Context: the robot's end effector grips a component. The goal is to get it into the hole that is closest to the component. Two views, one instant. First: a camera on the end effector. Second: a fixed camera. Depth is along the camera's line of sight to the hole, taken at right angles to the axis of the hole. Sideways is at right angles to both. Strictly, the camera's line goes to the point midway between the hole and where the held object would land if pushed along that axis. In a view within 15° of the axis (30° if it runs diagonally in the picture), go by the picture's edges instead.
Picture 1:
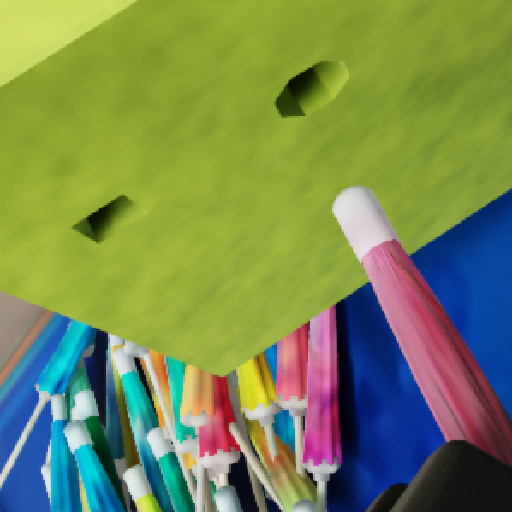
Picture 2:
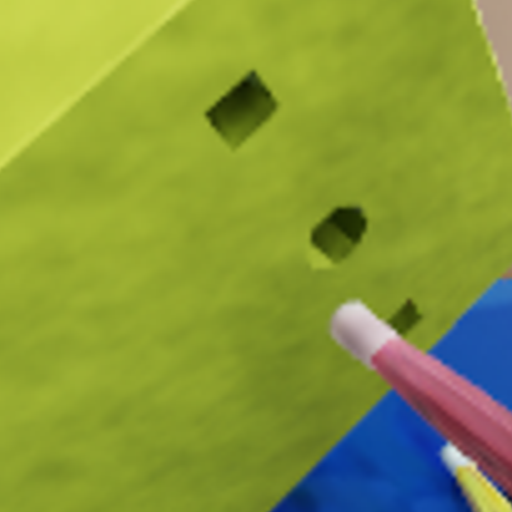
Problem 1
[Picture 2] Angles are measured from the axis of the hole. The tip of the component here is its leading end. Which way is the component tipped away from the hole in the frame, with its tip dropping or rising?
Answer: dropping
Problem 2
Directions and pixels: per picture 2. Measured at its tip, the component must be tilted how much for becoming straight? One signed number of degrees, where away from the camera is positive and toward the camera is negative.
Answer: -3°
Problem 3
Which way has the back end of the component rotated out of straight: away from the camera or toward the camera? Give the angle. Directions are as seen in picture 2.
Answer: Toward the camera, 3°
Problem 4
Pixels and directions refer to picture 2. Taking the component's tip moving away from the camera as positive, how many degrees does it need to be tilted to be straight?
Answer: -3°
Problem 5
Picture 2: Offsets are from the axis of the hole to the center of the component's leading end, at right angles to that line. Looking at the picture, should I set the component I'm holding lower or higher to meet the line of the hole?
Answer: higher
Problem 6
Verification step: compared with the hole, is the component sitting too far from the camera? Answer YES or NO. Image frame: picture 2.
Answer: NO
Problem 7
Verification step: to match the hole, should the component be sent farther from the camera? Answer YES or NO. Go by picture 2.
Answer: YES
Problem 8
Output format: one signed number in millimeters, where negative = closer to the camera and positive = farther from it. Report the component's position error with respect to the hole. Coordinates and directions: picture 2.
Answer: -3.6
